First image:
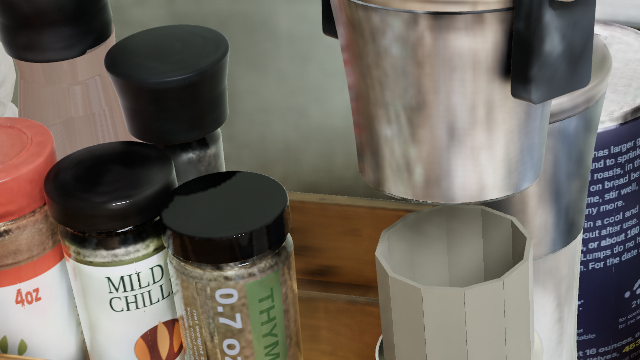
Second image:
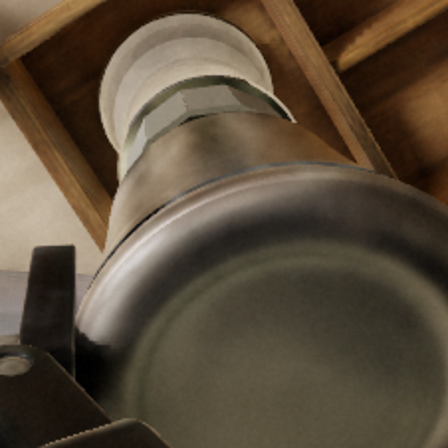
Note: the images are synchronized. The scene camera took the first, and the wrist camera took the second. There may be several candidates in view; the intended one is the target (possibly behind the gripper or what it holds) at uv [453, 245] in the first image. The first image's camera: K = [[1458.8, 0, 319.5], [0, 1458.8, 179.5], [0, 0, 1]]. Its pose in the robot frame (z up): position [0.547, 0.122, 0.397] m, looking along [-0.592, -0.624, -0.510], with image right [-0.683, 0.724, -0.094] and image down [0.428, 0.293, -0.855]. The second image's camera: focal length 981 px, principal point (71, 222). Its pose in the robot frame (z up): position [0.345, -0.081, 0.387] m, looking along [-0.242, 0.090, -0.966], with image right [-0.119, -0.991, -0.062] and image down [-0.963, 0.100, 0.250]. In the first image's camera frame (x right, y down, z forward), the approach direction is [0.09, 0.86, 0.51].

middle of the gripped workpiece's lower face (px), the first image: (450, 167)
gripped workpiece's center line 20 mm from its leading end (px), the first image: (450, 96)
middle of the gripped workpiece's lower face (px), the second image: (232, 229)
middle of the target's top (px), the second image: (223, 200)
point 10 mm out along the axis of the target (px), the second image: (227, 211)
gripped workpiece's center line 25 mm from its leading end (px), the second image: (254, 283)
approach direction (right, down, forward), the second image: [0.06, -0.25, 0.97]
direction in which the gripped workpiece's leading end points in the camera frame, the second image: [0.00, -0.37, 0.93]
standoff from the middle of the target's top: 25 mm
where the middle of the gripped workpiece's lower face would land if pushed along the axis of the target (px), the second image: (221, 200)
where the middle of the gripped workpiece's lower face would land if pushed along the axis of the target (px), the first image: (454, 246)
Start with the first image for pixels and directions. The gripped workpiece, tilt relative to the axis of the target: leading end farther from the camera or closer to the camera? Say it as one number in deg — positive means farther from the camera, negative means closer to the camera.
-7
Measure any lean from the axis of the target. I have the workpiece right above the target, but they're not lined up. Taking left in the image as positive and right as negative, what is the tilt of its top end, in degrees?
-3°
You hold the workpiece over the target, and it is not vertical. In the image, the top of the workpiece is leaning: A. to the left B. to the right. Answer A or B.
B
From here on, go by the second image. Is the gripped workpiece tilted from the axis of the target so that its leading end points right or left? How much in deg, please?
3° left
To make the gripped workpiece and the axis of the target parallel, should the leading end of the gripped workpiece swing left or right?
right
